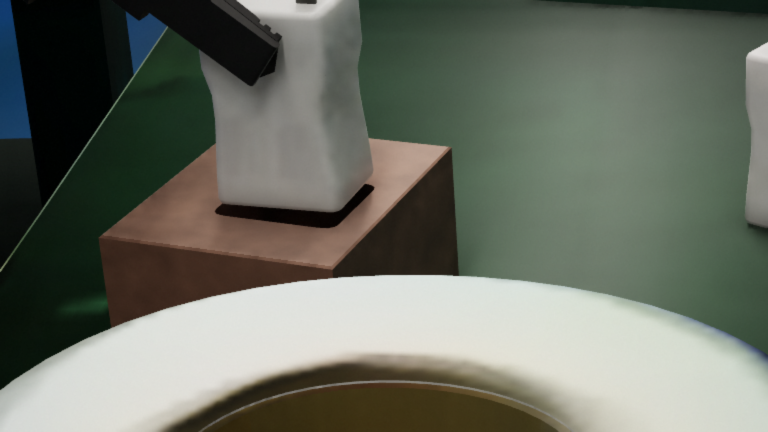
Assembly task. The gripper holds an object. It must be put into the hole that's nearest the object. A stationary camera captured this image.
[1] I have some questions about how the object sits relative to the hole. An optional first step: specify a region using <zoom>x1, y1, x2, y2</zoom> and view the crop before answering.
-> <zoom>60, 0, 450, 390</zoom>
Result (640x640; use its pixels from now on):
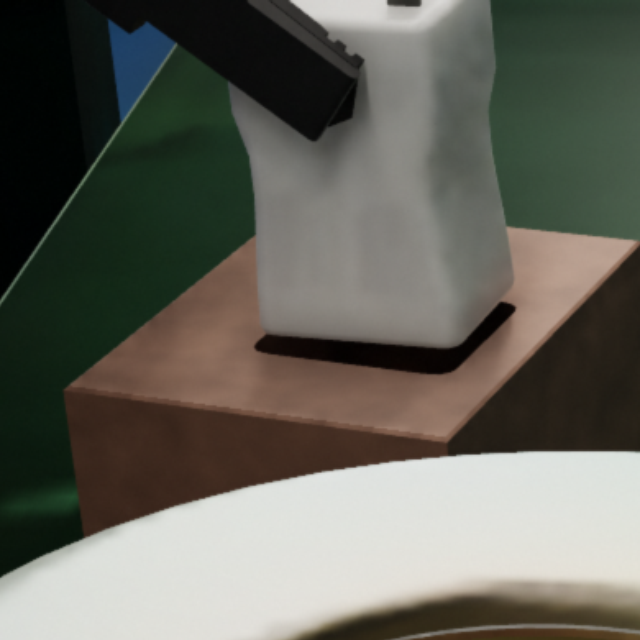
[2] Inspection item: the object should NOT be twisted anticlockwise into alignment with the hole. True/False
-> True
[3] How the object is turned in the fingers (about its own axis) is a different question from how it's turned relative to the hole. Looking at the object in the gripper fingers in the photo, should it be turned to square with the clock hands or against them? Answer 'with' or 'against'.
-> with
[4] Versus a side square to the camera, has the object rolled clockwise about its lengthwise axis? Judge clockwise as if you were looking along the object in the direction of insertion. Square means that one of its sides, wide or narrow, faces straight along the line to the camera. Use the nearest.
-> yes
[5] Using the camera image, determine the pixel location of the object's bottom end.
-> x=389, y=310
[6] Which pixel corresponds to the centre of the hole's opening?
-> x=385, y=327
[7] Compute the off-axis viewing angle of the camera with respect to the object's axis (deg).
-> 67
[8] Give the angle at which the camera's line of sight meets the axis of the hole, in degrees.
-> 66
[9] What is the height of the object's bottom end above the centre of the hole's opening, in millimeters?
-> 2.7
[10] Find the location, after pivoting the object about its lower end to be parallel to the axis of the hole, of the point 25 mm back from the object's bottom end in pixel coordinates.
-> x=378, y=187
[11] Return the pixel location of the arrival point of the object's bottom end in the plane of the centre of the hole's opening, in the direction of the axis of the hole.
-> x=390, y=323
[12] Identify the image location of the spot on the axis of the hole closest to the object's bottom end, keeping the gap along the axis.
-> x=384, y=314
